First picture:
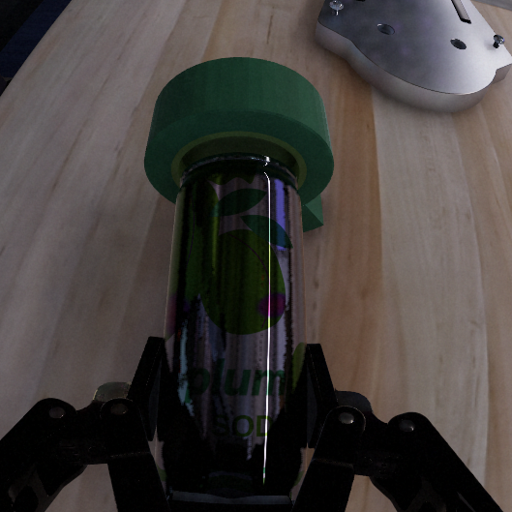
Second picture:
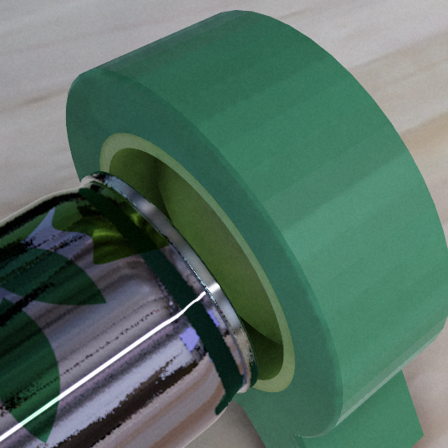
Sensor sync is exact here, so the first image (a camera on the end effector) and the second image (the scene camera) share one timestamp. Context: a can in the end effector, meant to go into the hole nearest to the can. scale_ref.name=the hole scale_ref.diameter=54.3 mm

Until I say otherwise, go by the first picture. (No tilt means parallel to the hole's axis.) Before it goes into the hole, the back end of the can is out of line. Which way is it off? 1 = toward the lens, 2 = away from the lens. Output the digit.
2
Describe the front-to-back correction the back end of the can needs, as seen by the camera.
Leaning toward the camera
